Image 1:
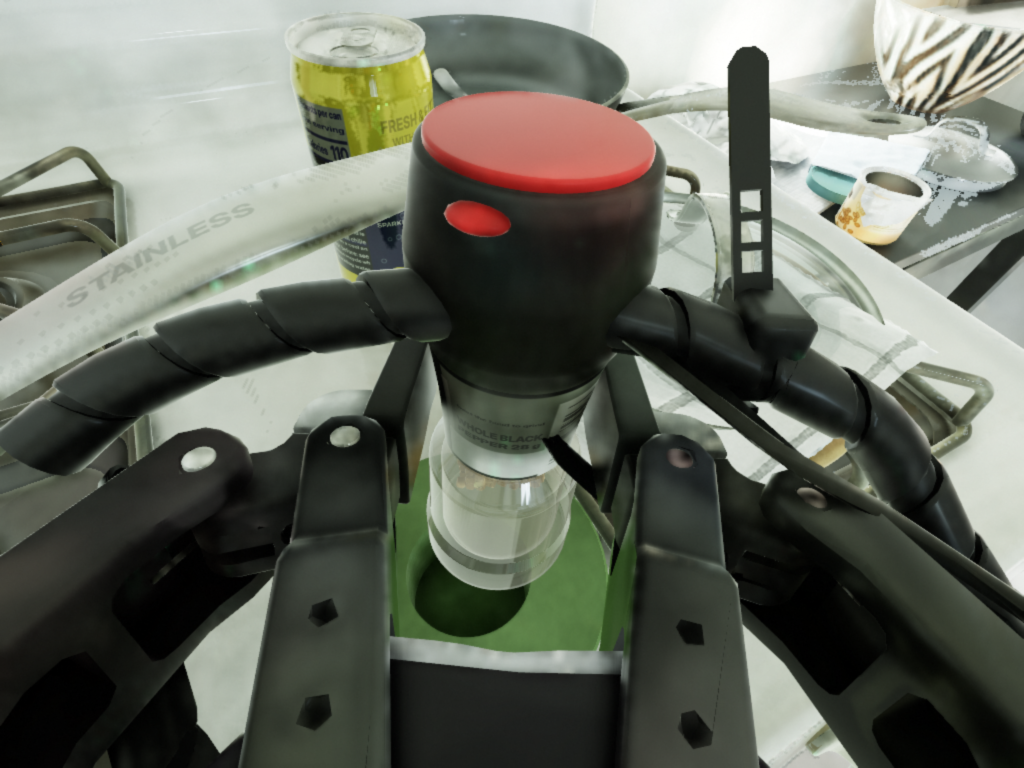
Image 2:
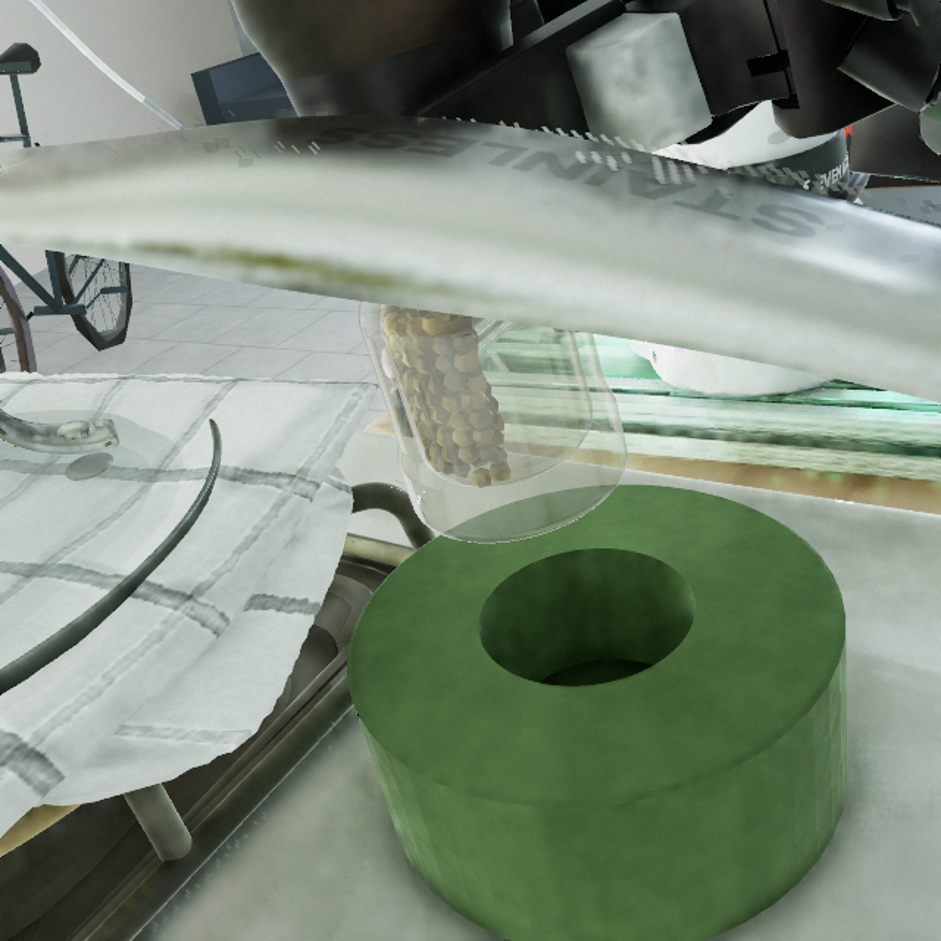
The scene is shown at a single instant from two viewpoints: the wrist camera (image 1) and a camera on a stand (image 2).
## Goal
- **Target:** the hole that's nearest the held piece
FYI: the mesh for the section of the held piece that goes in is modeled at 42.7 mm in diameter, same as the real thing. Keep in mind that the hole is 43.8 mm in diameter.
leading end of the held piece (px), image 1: (497, 525)
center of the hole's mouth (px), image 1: (469, 569)
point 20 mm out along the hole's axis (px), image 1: (468, 548)
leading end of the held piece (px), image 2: (521, 483)
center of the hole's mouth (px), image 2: (584, 611)
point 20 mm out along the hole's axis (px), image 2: (570, 529)
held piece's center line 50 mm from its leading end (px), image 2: (451, 238)
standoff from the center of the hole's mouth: 28 mm
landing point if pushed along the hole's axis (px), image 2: (544, 599)
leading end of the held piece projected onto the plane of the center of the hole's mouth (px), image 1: (494, 558)

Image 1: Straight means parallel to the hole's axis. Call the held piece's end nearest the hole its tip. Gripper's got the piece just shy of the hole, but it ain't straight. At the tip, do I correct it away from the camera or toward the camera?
Away

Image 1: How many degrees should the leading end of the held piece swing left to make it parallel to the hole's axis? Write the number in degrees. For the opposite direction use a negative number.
-1

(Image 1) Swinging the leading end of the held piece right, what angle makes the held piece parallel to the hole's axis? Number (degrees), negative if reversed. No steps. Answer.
1

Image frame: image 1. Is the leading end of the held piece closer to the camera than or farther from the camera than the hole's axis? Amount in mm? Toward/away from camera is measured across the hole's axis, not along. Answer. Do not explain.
farther, 4 mm

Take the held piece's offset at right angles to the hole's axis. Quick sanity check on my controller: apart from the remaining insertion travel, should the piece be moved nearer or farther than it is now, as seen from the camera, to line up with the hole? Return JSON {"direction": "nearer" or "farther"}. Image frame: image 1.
{"direction": "nearer"}
